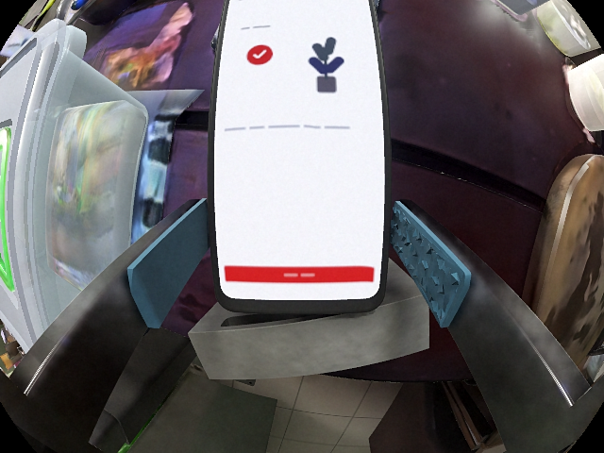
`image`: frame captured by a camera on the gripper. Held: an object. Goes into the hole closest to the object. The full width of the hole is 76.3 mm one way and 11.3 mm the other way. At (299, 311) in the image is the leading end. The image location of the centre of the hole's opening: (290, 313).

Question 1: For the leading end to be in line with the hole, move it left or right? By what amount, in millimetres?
4.6 mm left

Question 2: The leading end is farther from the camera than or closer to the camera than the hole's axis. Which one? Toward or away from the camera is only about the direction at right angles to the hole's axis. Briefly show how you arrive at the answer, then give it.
Leading end at (299, 311), hole at (290, 313)
Gap along the axis ≈ 6.6 mm
Pushed straight in, it lands at (303, 323)
Its miss has a component of 12.7 px closer to the camera
Scale that way ≈ 0.94 px/mm
Offset = 12.7 / 0.94 = 13.5 mm
Answer: Closer

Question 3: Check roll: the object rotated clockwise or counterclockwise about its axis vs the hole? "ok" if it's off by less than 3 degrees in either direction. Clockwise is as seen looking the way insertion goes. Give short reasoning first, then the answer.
Across its leading end, its midline runs from (227, 308) to (373, 308)
Matched to the hole, that would run from (228, 306) to (374, 310)
So it's rolled about 4° counterclockwise
Answer: Counterclockwise

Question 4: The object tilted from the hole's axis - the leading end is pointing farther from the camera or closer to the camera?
Farther

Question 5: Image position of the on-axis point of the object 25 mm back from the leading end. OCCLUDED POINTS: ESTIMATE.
(299, 257)

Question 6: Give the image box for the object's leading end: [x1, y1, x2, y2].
[226, 305, 374, 316]

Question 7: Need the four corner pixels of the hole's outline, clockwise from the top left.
(226, 317), (363, 295), (367, 304), (219, 327)

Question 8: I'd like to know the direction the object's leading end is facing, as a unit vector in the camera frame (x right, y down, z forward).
[0.00, 0.99, 0.14]

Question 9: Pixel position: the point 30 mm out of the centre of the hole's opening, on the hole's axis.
(275, 257)
